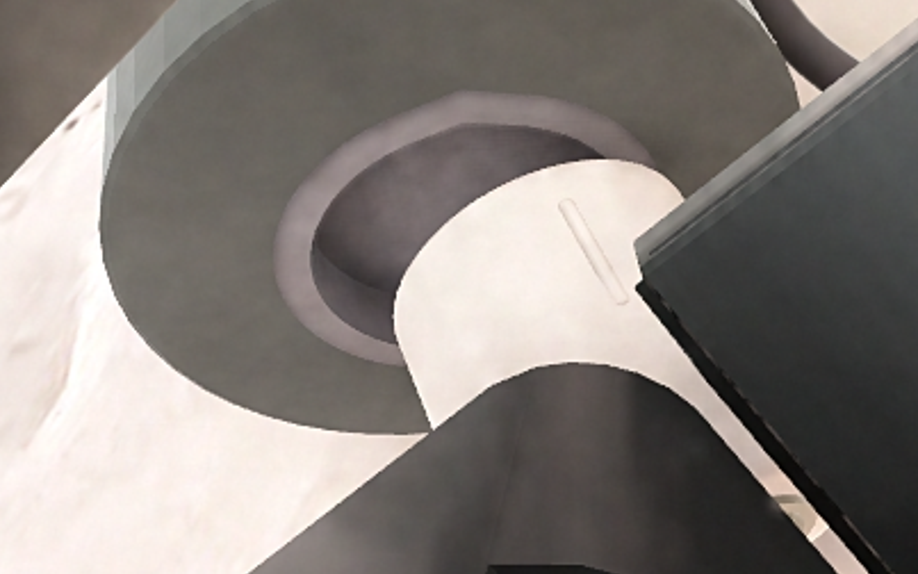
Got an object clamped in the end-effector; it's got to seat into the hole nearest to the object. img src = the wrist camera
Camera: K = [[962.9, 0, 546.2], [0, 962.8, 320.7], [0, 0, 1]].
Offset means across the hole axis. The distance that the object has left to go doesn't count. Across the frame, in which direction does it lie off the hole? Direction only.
right
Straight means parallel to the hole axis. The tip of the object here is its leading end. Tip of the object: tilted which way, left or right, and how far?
9° to the left
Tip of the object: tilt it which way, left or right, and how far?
9° to the right
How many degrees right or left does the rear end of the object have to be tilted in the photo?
9° left.
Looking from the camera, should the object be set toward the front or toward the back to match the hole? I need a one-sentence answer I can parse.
It should be set toward the front.
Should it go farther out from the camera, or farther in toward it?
Farther in toward the camera, 1.6 mm.
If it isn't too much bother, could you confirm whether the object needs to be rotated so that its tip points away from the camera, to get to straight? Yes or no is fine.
Yes
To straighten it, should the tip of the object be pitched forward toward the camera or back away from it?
The tip should be pitched back away from the camera.
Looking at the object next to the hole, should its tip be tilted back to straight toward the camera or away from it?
Its tip should be tilted back away from the camera.
